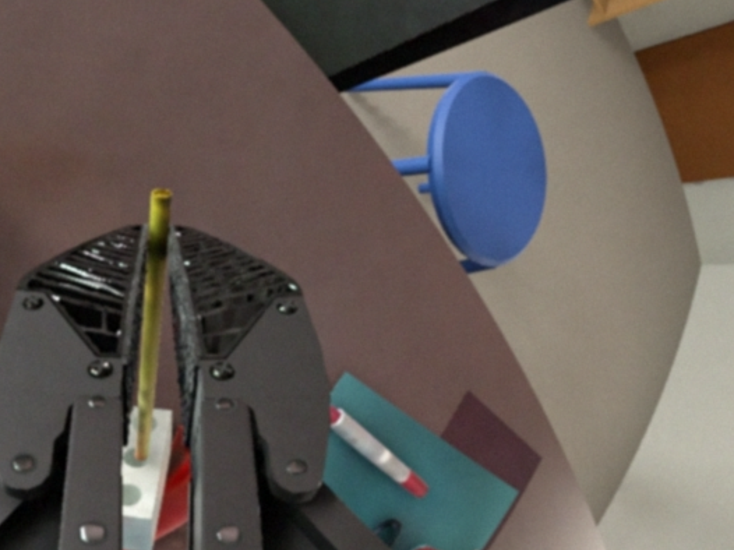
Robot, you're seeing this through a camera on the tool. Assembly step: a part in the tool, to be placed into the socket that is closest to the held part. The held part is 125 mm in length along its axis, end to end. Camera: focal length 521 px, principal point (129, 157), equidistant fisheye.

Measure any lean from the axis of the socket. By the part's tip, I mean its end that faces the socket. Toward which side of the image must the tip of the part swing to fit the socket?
Right
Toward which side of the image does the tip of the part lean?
Left
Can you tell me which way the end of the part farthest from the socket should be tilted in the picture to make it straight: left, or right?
Left
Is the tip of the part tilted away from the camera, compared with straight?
Yes
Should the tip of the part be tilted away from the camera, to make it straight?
No
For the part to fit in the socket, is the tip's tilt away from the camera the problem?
Yes
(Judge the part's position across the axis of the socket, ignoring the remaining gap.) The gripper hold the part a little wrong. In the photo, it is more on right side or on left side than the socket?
Right side
